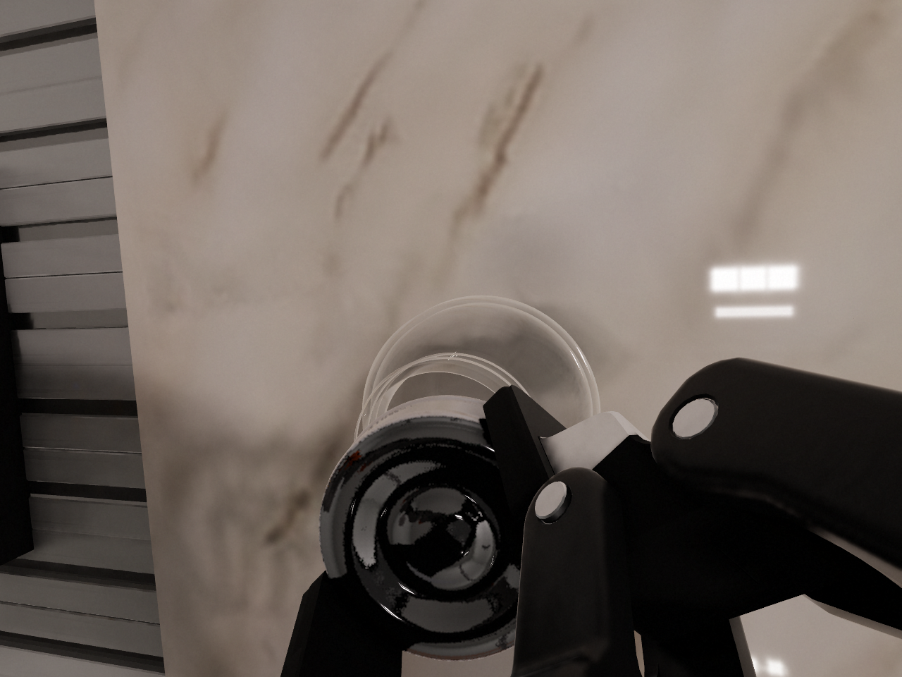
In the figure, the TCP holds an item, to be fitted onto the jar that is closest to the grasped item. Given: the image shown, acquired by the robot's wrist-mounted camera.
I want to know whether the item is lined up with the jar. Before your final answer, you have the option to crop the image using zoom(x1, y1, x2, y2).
zoom(250, 197, 730, 677)
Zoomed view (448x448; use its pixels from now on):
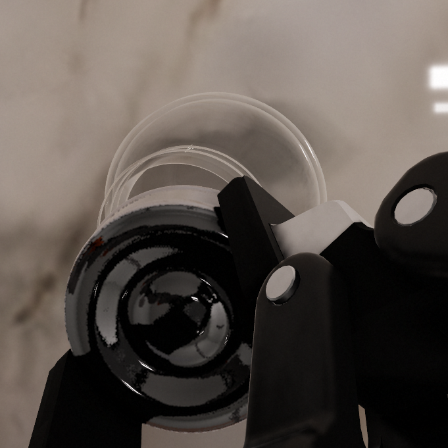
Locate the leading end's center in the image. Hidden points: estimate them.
x=187, y=294
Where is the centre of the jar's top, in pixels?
x=178, y=244
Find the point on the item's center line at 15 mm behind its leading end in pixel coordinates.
x=177, y=325
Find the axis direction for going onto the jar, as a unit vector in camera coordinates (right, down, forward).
[0.25, -0.10, 0.96]
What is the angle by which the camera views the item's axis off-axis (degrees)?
25 degrees
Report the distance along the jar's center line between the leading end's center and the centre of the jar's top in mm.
13.9 mm
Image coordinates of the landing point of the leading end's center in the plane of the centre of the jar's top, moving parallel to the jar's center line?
x=201, y=272
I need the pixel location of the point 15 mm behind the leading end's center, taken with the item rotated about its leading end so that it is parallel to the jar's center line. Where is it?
x=169, y=324
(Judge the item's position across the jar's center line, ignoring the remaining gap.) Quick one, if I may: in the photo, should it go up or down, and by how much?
Up, 7.2 mm
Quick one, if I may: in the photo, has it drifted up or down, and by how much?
Down, 7.2 mm
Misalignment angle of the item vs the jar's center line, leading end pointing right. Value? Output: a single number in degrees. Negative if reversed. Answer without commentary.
-6
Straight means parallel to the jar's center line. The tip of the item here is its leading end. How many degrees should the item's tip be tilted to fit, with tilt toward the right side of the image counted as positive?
6°
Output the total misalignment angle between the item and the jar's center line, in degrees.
6 degrees
